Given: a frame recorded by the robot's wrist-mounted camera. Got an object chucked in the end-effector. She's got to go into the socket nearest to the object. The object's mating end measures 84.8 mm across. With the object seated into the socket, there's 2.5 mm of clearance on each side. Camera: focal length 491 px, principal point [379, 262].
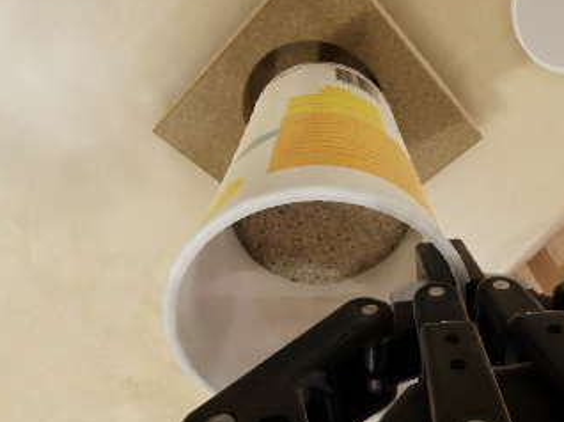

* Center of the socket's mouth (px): [315, 115]
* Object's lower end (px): [325, 137]
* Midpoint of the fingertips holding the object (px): [437, 263]
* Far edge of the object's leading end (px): [323, 203]
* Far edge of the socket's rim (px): [315, 178]
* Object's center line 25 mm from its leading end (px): [325, 152]
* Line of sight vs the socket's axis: 24 deg
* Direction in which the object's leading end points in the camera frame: [-0.09, -0.53, 0.84]
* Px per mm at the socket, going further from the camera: 1.5

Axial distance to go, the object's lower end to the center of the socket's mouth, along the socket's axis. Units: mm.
Can't tell exactly at this size: about 8 to 41 mm. A closer look would settle it.
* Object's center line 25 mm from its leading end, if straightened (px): [325, 158]

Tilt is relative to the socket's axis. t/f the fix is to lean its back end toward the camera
false
